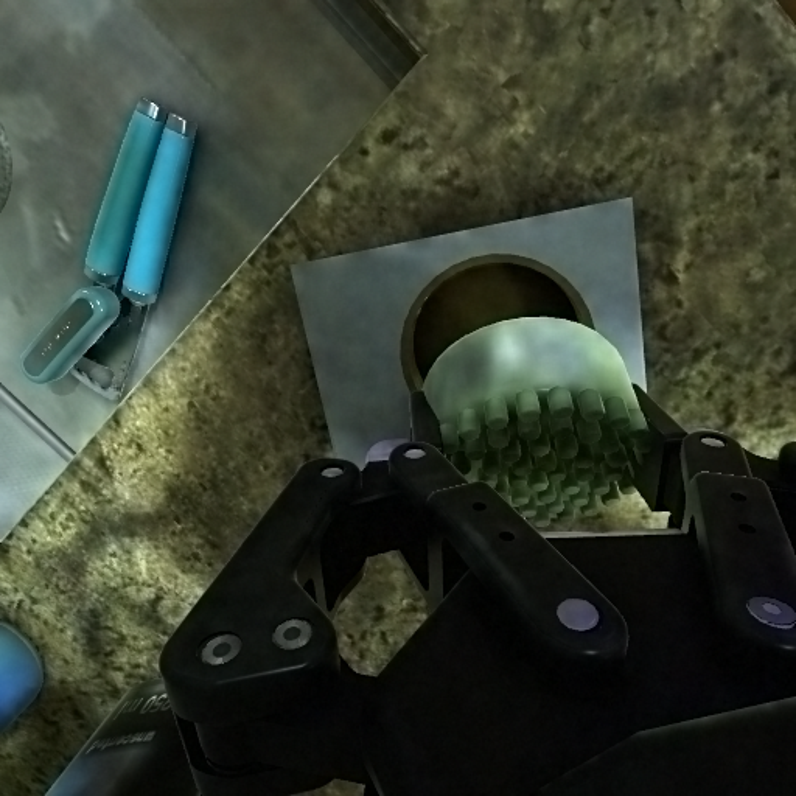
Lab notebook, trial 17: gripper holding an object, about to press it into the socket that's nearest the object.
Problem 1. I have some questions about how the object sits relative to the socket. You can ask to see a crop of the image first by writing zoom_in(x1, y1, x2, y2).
zoom_in(380, 150, 740, 510)
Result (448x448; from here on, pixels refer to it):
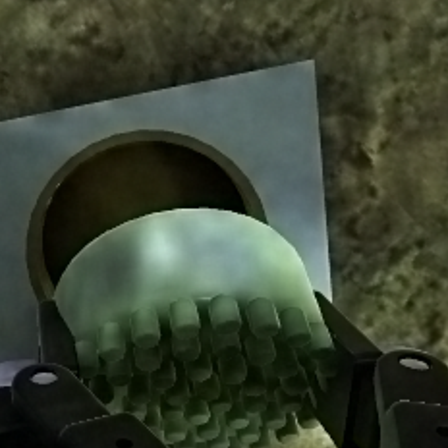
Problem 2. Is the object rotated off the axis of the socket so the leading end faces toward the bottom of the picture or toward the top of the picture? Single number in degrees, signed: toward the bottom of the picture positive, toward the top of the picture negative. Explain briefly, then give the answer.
Leading end at (172, 289)
30 mm back along its center line: (192, 391)
If it were straight, that would be at (180, 327)
The difference has a component of 73.1 px toward the bottom of the picture
At about 4.32 px/mm, that's 73.1 / 4.32 = 16.9 mm
Its back end leans asin(16.9 / 30) = 34° that way, so its leading end points toward the top of the picture
So: -34
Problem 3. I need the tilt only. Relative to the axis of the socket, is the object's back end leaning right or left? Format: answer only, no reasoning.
right
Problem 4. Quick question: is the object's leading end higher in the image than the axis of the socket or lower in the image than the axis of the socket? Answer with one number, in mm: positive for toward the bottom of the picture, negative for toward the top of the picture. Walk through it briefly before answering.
Leading end at (172, 289), socket at (144, 253)
Gap along the axis ≈ 22.8 mm
Pushed straight in, it lands at (167, 268)
Its miss has a component of 14.4 px toward the bottom of the picture
Scale that way ≈ 3.46 px/mm
Offset = 14.4 / 3.46 = 4.2 mm
So: 4.2
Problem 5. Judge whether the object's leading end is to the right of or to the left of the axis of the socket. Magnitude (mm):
right, 6.8 mm
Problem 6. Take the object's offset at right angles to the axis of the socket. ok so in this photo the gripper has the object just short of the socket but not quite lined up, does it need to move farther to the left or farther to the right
farther to the left
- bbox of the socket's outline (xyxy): [35, 140, 258, 356]
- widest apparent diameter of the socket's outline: 224 px
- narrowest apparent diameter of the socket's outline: 214 px
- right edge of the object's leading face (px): (290, 282)
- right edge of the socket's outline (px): (258, 257)
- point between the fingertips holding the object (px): (172, 325)
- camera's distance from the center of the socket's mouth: 19.7 cm
